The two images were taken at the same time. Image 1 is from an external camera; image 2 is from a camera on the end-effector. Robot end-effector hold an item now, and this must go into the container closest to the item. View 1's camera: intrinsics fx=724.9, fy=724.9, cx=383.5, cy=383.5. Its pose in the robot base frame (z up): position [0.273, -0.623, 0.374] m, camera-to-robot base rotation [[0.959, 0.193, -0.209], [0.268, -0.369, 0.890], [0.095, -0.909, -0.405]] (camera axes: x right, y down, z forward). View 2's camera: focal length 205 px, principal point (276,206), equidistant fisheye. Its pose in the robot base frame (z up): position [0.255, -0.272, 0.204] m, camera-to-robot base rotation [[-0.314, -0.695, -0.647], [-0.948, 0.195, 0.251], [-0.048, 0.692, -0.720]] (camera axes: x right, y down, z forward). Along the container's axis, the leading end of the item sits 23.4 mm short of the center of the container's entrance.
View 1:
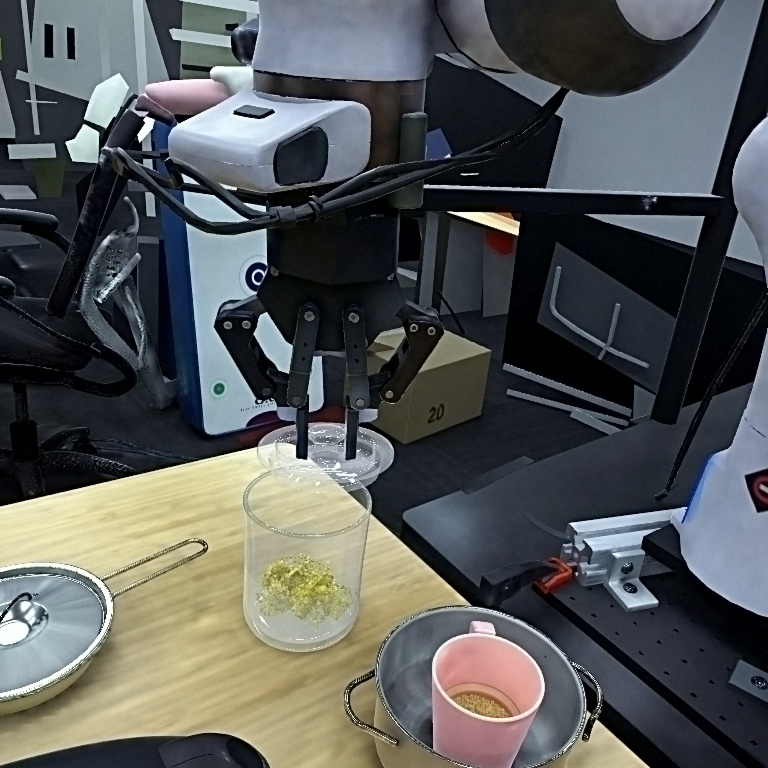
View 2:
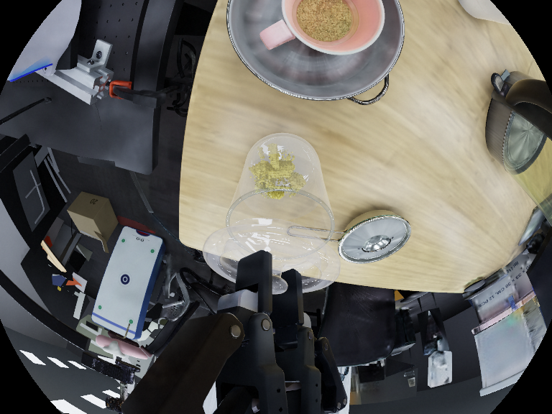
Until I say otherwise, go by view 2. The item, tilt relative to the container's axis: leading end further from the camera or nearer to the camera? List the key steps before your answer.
If it were straight, the item would be seen about 56° from end-on
It's seen about 62° from end-on
Its tail end leans 62 - 56 = 6° further from the camera, so its leading end points nearer to the camera
Answer: nearer
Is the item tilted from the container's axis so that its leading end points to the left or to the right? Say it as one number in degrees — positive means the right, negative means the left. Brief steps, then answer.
Leading end at (273,248)
10 mm back along its center line: (271,261)
If it were straight, that would be at (272,261)
The difference has a component of 1.3 px to the left
At about 1.54 px/mm, that's 1.3 / 1.54 = 0.8 mm
Its tail end leans asin(0.8 / 10) = 5° that way, so its leading end points to the right
Answer: 5
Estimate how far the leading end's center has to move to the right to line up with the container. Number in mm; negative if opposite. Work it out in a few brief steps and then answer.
Leading end at (273,248), container at (279,231)
Gap along the axis ≈ 23.4 mm
Pushed straight in, it lands at (275,222)
Its miss has a component of 5.2 px to the left
Scale that way ≈ 1.3 px/mm
Offset = 5.2 / 1.3 = 4.0 mm
Answer: 4.0
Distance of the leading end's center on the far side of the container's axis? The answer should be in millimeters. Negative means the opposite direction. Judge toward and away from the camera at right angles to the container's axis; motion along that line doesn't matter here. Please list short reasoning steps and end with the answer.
View 2: leading end at (273,248), container at (279,231)
View 1: leading end at (325,470), container at (308,497)
Let g be the gap along the axis, d the offset away from view 2's camera, and s the offset to the right in view 2
s ≈ -4.0 mm
In view 2 it looks 11.9 mm out along the axis: 0.77 g + 0.63 d + 0.01 s = 11.9
In view 1 it looks 10.0 mm across the axis (right is positive): -0.77 d - 0.63 s = 10.0
Solving: g = 23.5 mm, d = -9.7 mm
Answer: -9.7
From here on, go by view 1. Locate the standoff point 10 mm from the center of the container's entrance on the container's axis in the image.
(309,484)
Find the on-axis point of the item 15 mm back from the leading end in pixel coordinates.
(326,449)
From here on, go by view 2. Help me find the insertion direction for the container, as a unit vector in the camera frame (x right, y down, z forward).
[0.05, -0.69, 0.72]
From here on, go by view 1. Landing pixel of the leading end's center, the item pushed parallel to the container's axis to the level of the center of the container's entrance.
(323,500)
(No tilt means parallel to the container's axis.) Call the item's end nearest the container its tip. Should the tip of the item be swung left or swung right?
It should be swung left.
